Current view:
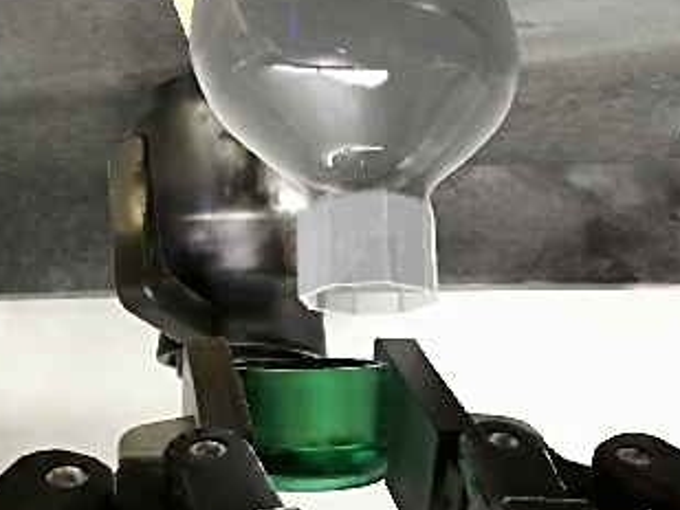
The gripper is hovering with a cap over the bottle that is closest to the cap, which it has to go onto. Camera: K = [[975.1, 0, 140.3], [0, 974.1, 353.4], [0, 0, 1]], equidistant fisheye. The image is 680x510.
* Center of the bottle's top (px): [369, 300]
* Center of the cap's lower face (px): [303, 363]
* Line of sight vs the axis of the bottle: 76 degrees
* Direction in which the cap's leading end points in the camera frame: [-0.02, -1.00, -0.05]
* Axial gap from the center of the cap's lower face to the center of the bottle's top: 11 mm
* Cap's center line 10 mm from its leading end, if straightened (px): [303, 420]
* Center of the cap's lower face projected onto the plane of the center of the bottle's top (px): [303, 300]
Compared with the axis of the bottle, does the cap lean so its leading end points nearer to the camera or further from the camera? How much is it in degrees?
14 degrees nearer
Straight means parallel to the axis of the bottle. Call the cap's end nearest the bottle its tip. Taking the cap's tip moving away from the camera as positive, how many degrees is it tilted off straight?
-14°
